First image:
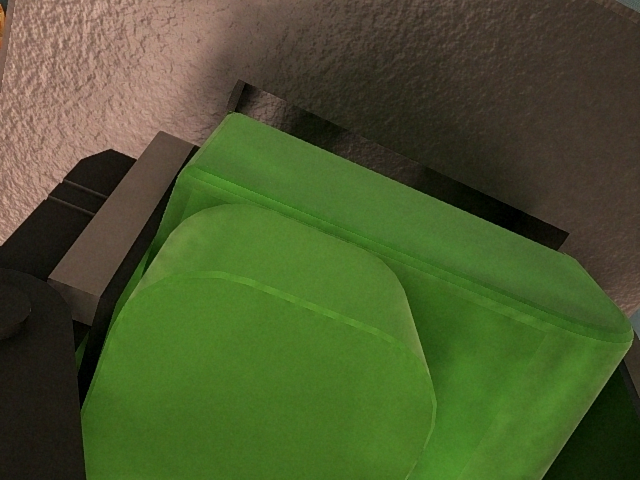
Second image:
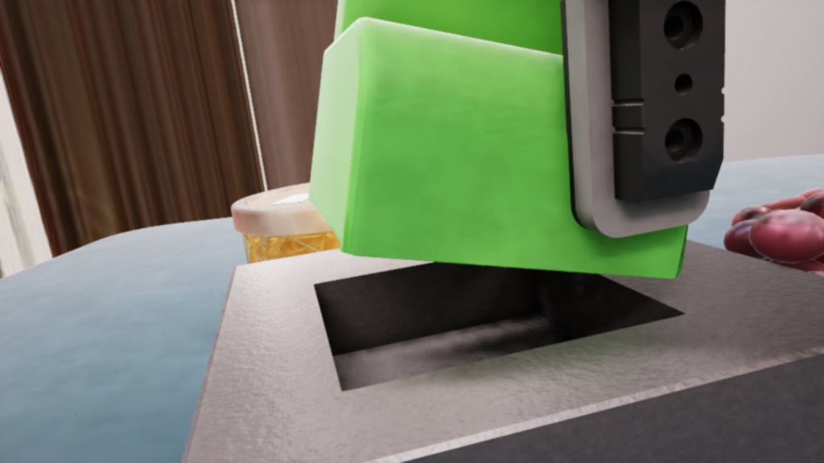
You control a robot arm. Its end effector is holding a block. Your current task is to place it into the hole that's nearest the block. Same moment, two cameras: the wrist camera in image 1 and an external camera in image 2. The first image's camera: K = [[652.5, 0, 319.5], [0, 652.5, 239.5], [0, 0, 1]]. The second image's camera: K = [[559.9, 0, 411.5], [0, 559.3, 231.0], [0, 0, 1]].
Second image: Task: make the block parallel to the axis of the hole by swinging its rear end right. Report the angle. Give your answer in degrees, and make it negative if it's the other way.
-14
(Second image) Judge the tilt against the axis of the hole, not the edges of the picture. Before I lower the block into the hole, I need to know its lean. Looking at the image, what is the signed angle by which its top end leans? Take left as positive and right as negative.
-14°
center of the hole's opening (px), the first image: (332, 290)
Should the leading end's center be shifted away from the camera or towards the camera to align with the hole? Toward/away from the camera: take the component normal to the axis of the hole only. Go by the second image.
away
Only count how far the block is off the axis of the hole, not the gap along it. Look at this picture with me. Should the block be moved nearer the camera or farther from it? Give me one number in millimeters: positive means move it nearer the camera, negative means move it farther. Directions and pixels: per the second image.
-0.6 mm
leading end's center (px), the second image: (462, 232)
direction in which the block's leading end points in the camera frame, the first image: [0.00, -0.34, 0.94]
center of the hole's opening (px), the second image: (465, 296)
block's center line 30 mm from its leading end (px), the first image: (334, 447)
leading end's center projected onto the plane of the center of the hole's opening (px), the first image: (338, 289)
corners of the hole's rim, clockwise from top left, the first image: (237, 78), (570, 233), (401, 441), (138, 336)
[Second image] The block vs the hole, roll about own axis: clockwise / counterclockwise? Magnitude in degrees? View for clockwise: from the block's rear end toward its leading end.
counterclockwise, 1°
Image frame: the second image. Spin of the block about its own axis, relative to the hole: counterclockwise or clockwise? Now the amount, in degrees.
counterclockwise, 1°
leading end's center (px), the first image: (330, 340)
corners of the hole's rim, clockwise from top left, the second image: (313, 284), (532, 244), (687, 314), (341, 392)
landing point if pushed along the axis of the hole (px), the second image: (469, 296)
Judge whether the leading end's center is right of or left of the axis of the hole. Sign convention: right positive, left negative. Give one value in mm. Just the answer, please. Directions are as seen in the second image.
0.9
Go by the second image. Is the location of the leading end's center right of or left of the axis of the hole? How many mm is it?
right, 0.9 mm
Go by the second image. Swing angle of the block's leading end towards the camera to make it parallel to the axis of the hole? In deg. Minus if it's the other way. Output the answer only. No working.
-4
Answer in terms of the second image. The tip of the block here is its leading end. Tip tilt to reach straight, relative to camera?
4° away from the camera.
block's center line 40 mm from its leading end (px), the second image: (490, 46)
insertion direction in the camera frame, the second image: [0.12, 0.97, 0.21]
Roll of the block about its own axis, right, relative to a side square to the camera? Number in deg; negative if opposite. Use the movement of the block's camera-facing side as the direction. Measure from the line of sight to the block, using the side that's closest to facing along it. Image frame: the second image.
22
